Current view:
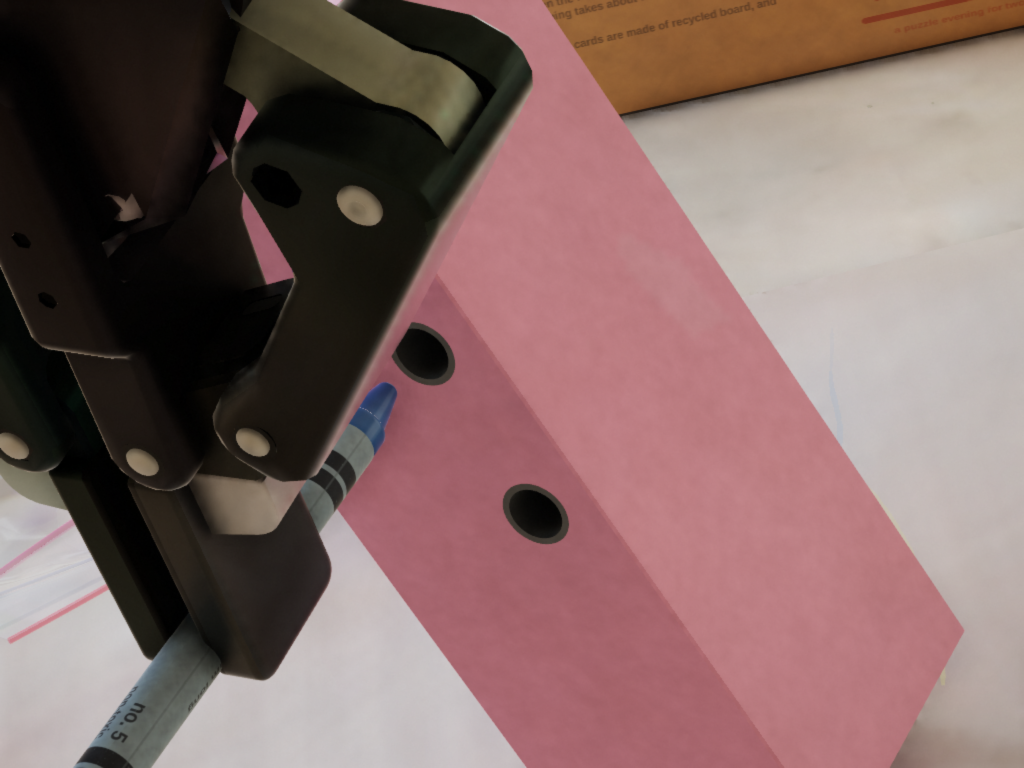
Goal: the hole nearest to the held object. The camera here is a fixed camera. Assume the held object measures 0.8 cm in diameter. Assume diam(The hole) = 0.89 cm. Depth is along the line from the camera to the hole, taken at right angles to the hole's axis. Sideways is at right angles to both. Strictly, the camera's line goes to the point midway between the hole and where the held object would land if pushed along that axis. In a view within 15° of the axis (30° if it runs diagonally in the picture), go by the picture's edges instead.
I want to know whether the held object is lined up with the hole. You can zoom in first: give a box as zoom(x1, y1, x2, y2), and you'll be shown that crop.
zoom(280, 240, 520, 480)
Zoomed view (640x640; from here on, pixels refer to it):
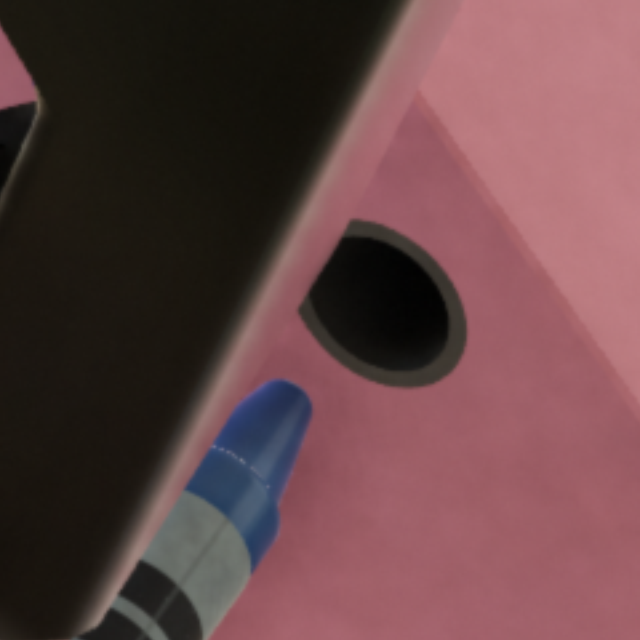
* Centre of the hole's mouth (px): (378, 304)
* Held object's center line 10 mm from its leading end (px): (209, 507)
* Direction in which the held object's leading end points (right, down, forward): [0.42, -0.62, 0.67]
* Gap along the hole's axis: 9.4 mm
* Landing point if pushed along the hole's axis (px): (374, 300)
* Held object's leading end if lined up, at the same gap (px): (297, 396)
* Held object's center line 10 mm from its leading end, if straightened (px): (205, 493)
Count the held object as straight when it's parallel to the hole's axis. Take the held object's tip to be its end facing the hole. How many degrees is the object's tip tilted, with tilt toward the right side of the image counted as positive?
-4°
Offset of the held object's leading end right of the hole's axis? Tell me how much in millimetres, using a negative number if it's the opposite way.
-0.3
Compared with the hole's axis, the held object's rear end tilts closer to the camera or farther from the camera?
Farther
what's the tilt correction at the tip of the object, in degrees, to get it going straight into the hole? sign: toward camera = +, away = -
-4°
